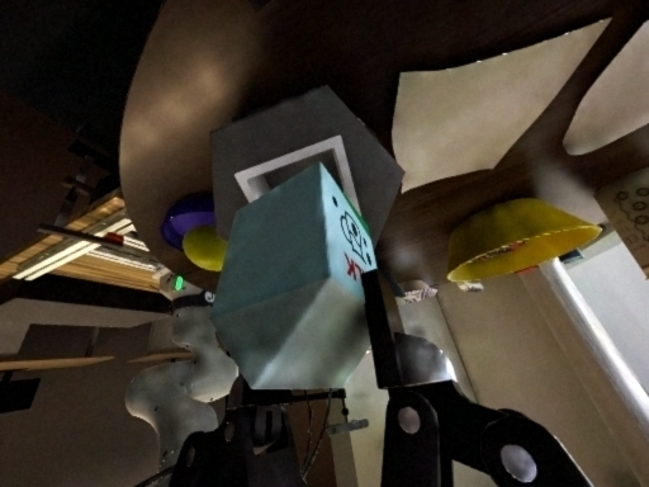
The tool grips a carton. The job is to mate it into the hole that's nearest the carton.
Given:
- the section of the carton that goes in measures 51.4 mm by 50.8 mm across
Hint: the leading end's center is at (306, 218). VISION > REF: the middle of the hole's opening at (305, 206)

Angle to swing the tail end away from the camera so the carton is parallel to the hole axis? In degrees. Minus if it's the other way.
-20

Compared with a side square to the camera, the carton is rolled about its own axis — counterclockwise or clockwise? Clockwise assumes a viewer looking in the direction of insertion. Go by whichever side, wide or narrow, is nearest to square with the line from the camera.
counterclockwise

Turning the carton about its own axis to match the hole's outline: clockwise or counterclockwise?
clockwise

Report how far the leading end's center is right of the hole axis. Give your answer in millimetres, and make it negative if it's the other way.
0.2

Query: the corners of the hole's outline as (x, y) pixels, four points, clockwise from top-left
(245, 179), (334, 147), (357, 228), (283, 251)

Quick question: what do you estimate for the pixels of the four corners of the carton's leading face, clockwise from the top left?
(235, 209), (320, 159), (368, 225), (297, 254)

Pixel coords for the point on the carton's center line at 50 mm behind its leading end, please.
(308, 310)

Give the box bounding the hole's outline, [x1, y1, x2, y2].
[245, 147, 357, 251]

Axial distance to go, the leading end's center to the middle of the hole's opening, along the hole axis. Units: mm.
17.4 mm

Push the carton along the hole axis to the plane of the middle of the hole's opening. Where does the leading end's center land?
(306, 204)

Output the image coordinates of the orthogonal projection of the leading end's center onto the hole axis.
(306, 219)

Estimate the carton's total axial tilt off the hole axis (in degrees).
20°
